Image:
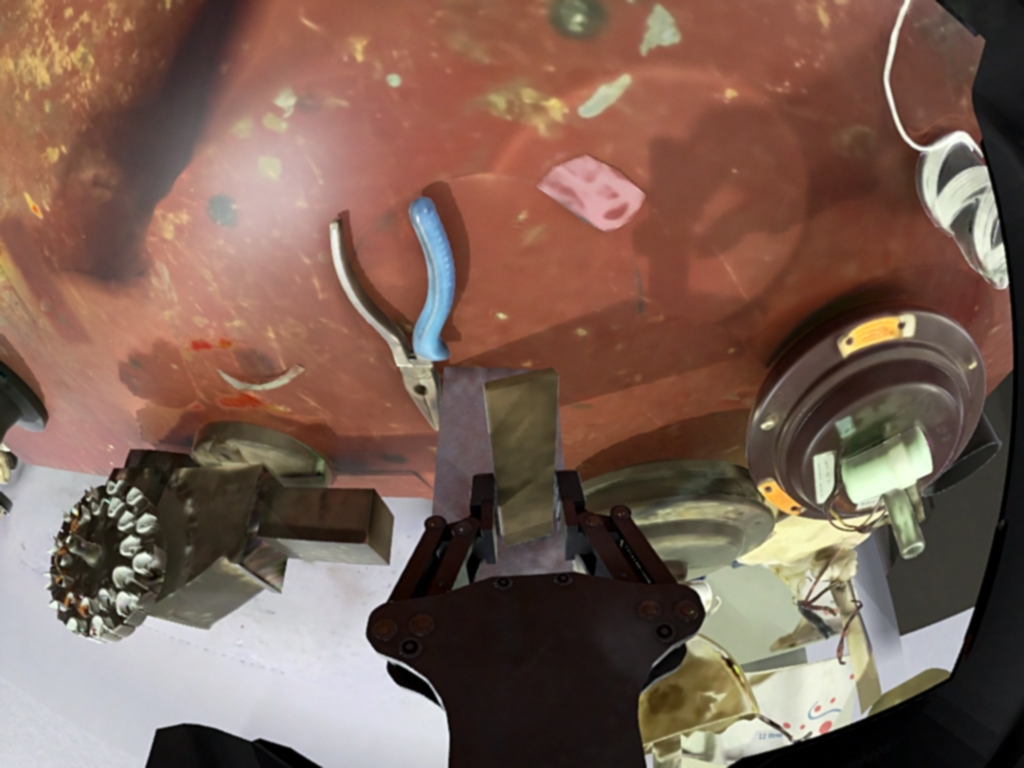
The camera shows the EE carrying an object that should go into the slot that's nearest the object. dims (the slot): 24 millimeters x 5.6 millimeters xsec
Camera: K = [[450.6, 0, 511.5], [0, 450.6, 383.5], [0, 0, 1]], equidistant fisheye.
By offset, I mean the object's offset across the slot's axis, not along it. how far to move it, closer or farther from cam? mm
farther, 4.0 mm

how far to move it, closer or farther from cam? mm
farther, 4.0 mm

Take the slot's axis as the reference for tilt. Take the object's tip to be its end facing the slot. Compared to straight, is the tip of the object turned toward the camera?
Yes

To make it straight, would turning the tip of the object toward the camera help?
No

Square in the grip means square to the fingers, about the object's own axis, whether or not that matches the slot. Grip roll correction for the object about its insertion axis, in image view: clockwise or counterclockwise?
clockwise

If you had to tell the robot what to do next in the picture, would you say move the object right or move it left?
I'd say move it left.

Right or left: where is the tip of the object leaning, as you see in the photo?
right

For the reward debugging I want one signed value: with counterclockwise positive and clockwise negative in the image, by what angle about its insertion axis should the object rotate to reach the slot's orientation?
-15°

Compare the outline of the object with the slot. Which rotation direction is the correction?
Clockwise

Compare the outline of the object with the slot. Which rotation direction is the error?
Counterclockwise
